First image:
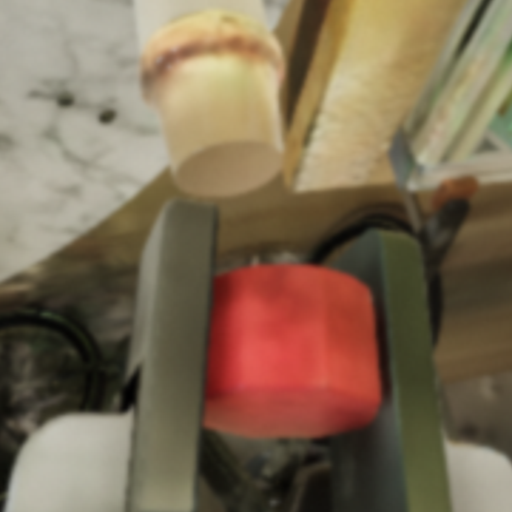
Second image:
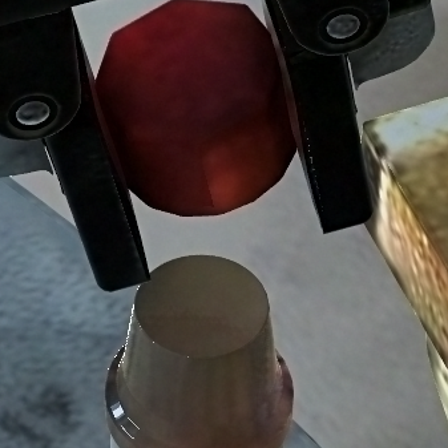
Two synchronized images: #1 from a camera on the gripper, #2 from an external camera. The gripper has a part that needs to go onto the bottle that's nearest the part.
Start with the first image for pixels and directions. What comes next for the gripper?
Tilt the part's rear end 11 deg right and 3 deg farther from the camera, pivoting on its leading end. Shift the part 3.9 mm left and 5.9 mm farther from the camera. Then slide it straight on.

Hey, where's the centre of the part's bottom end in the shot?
(282, 301)

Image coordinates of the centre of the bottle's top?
(229, 170)

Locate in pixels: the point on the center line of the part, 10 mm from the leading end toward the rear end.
(283, 377)

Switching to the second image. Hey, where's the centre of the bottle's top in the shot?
(201, 305)

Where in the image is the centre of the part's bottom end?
(206, 141)

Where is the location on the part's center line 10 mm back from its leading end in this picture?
(193, 92)

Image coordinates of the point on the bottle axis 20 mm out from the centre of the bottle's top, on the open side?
(205, 206)

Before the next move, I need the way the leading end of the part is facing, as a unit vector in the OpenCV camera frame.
[0.18, 0.59, 0.79]

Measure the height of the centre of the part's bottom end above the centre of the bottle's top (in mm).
24.7 mm

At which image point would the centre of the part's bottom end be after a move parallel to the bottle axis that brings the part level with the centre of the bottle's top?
(201, 264)

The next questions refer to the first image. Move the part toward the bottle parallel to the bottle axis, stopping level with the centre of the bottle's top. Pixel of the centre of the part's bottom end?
(250, 147)
